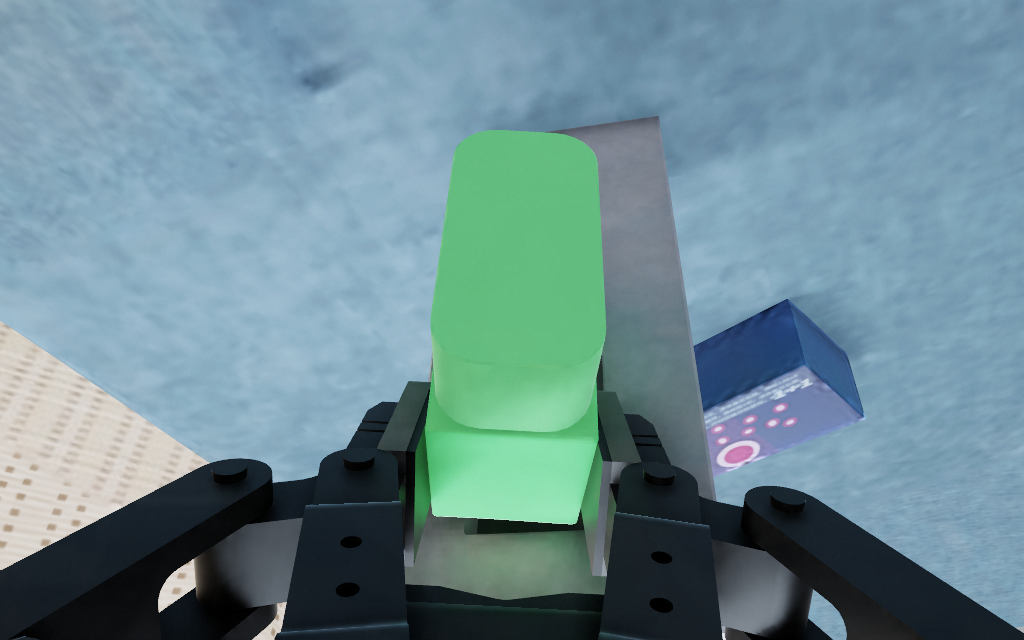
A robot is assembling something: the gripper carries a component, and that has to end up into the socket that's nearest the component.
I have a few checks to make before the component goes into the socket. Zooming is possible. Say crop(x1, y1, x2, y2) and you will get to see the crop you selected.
crop(350, 100, 880, 630)
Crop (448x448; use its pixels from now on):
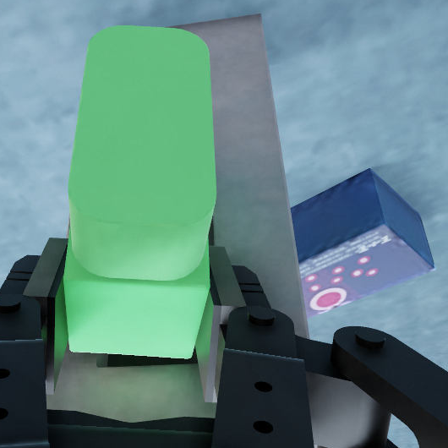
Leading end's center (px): [136, 252]
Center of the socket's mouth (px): [159, 260]
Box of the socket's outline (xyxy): [95, 172, 220, 368]
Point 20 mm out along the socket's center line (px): [146, 219]
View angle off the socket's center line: 35°
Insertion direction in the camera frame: [0.20, 0.64, 0.74]
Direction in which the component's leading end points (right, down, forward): [-0.05, 0.63, 0.77]
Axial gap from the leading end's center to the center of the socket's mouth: 4.9 mm
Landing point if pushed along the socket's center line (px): [139, 261]
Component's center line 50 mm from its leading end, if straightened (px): [92, 128]

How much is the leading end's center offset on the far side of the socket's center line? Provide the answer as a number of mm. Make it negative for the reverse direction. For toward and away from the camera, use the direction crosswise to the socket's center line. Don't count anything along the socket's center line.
+1.8

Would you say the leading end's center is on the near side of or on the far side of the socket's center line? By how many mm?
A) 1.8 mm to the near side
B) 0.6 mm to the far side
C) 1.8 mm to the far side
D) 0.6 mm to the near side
C

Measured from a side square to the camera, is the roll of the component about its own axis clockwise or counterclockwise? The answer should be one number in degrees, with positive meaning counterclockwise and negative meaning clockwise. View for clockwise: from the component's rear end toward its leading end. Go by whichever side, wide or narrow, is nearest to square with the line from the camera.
+2

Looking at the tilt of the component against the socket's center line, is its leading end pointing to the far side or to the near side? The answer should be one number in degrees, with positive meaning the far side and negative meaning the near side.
+5

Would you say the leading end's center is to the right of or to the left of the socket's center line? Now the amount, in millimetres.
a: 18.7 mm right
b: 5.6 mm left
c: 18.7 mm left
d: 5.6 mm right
b

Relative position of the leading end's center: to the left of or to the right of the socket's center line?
Left
